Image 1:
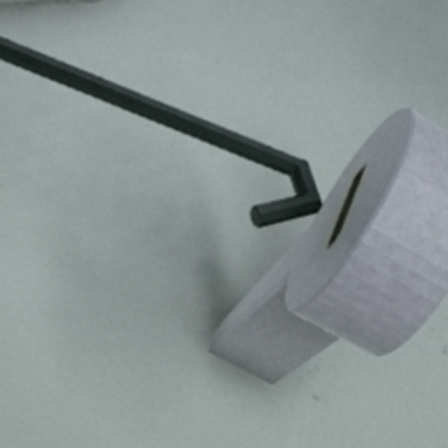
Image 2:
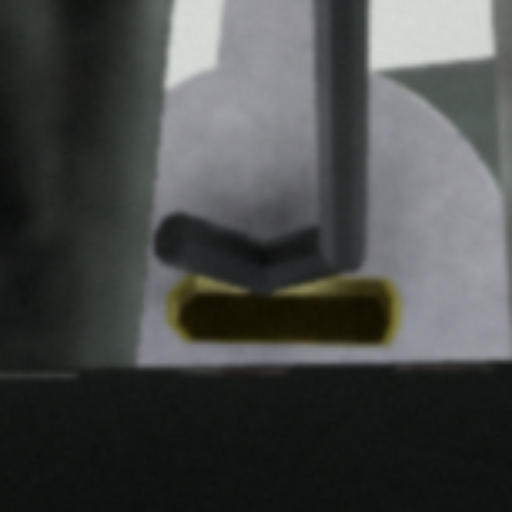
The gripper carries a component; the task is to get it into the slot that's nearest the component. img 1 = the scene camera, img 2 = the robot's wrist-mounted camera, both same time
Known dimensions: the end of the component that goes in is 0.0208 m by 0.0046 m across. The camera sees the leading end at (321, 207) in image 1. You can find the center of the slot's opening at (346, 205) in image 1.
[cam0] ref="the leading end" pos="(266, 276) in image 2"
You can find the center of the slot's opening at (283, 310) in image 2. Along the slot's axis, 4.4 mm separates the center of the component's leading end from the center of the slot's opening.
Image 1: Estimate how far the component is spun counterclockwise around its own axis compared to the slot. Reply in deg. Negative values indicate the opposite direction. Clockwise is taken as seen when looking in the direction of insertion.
3

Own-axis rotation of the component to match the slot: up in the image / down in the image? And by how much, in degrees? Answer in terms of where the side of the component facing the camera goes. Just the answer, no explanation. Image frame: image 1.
3 degrees down
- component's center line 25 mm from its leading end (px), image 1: (212, 163)
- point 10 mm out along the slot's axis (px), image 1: (307, 182)
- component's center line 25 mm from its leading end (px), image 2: (259, 184)

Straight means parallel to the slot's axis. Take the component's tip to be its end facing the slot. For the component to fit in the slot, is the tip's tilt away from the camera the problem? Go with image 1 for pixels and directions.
No

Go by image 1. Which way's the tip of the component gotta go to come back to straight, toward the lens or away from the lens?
Away
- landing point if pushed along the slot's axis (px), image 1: (339, 217)
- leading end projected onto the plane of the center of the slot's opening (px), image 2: (266, 283)
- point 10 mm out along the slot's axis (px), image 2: (285, 295)

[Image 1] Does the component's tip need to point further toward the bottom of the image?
Yes

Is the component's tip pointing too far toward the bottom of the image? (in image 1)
No

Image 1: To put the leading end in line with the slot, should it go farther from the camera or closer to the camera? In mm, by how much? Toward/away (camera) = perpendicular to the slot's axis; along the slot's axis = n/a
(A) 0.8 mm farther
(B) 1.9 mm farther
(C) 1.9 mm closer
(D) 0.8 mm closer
D

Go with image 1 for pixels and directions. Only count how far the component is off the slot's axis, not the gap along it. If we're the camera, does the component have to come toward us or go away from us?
toward us
